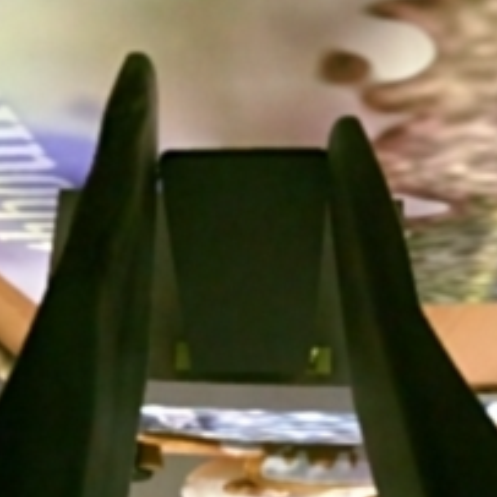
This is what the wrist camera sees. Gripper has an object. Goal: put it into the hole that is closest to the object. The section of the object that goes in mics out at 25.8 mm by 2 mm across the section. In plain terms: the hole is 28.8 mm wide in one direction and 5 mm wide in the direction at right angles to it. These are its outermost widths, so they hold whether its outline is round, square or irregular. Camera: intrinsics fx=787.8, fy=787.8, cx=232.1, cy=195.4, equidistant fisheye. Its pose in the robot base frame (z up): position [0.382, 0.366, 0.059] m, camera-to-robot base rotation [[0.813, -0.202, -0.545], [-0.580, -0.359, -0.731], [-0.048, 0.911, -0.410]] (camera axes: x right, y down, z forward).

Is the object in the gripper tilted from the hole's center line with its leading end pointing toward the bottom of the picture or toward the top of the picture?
Down
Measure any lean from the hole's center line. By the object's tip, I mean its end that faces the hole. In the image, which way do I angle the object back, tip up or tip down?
Tip up
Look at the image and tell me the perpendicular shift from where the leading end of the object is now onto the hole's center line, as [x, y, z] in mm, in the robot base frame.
[0.3, -0.2, -3.9]
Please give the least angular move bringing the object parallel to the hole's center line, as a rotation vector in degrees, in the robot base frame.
[14, -9, -2]
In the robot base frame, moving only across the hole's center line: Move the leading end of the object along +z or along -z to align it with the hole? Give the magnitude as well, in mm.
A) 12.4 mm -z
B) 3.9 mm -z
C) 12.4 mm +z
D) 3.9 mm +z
B
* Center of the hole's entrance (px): [253, 358]
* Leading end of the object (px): [251, 368]
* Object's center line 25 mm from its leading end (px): [249, 306]
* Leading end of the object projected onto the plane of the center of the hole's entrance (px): [251, 375]
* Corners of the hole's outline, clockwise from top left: [190, 345], [317, 349], [316, 370], [189, 366]
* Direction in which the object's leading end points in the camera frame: [0.04, 0.65, 0.76]
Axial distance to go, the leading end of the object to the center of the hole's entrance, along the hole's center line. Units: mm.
Unclear when looking along the axis: roughly 0 to 11 mm. A look from the side would help.
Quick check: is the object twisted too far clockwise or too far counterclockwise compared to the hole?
counterclockwise
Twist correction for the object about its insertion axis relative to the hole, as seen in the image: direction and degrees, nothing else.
clockwise 2°
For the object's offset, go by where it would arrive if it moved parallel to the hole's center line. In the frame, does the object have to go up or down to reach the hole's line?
It has to go up in the frame.
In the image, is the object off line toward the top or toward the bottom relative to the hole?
Toward the bottom
